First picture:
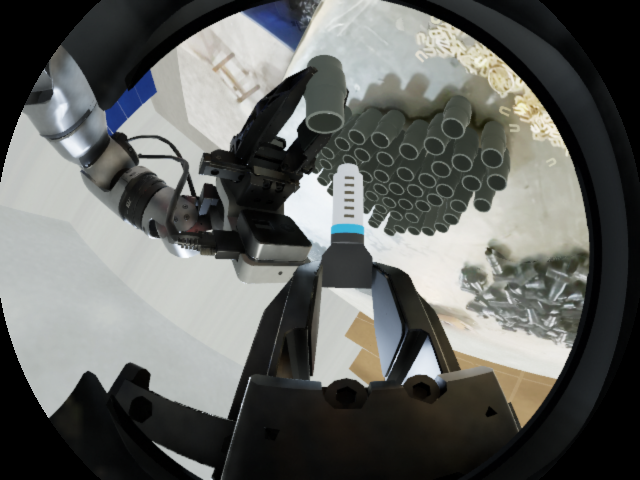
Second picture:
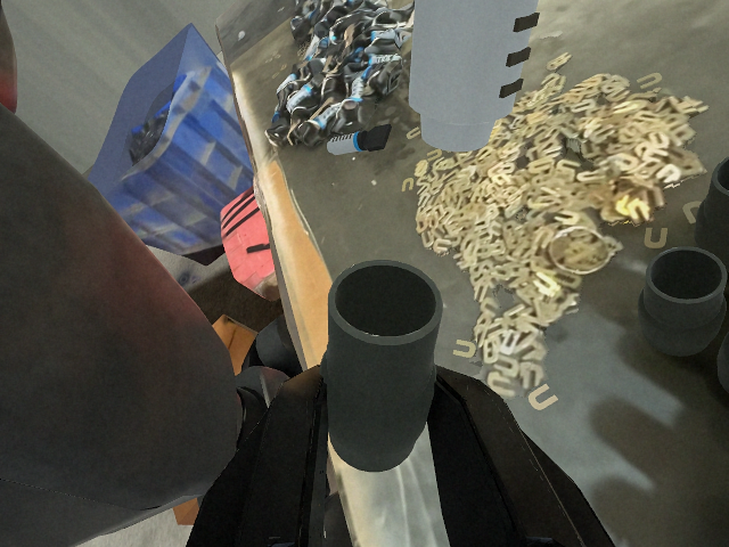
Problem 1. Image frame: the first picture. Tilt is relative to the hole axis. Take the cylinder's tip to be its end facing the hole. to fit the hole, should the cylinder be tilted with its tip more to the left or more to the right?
left
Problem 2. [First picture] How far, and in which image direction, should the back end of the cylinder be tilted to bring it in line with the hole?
2° to the right
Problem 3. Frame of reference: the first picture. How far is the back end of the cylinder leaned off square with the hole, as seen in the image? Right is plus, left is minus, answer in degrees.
-2°
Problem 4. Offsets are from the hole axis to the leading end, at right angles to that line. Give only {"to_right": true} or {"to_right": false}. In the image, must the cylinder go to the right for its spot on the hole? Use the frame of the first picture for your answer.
{"to_right": false}
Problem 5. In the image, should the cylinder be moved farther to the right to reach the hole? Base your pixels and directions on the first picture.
No
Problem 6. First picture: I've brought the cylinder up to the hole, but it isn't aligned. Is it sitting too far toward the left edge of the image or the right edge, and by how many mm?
The right edge, 11 mm
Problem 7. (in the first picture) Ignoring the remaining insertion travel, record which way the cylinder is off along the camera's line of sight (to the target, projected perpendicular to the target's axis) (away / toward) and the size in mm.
Away, 2 mm
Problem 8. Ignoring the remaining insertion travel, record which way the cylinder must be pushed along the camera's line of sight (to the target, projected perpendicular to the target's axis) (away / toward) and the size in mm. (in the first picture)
Toward, 2 mm
